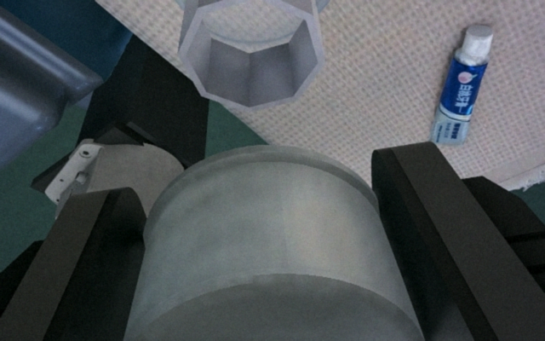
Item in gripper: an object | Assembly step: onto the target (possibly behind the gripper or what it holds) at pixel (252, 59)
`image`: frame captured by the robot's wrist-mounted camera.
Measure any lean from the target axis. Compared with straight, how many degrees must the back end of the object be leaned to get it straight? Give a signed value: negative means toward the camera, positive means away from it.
+18°
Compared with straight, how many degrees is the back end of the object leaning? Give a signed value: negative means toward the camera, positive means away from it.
-18°
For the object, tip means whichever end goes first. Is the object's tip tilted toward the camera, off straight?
No.
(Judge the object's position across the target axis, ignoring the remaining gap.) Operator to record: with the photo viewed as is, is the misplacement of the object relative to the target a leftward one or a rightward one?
Rightward
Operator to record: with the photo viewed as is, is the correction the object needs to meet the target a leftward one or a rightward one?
Leftward
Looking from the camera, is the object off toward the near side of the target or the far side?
Far side
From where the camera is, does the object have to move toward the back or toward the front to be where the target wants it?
front
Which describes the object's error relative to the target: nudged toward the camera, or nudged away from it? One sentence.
It's nudged away from the camera.
